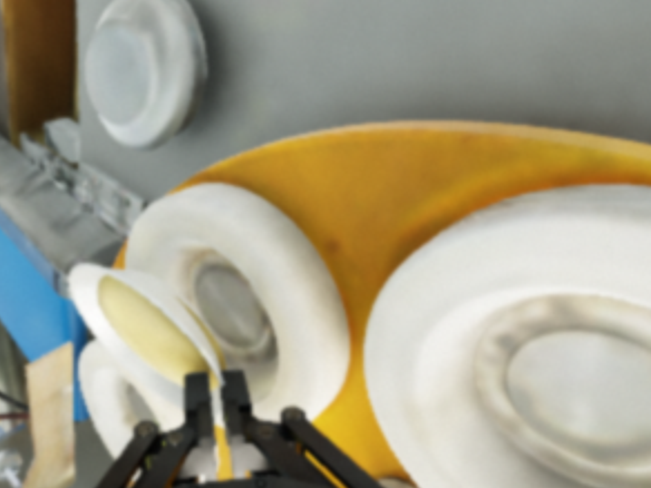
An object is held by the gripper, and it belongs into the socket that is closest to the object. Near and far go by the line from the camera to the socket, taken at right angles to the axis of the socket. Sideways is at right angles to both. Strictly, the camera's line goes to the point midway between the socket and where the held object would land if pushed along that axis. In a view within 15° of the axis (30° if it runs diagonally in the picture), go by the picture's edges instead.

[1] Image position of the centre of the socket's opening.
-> (206, 325)

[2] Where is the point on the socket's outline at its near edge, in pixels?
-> (259, 297)

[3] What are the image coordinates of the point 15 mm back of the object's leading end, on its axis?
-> (141, 346)

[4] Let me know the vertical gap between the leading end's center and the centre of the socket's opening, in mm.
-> 13.6 mm

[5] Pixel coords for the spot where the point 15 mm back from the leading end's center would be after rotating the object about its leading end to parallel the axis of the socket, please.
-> (136, 335)

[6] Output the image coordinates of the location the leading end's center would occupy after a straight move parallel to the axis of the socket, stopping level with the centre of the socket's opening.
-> (193, 304)

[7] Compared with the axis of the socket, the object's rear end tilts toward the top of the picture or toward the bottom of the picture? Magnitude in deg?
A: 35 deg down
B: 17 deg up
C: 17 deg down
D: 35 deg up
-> C

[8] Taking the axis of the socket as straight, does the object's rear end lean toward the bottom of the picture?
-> yes

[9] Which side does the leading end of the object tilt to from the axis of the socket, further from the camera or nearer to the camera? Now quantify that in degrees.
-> nearer, 8 deg

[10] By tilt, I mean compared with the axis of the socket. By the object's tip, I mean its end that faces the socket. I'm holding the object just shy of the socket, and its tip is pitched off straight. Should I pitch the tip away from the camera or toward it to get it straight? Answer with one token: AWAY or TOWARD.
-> AWAY

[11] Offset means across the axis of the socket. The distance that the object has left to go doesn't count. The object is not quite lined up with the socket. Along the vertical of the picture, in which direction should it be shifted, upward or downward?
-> Downward

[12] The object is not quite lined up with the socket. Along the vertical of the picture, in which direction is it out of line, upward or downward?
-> Upward

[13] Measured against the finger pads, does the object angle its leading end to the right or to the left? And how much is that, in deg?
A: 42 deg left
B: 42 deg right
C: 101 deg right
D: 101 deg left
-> B
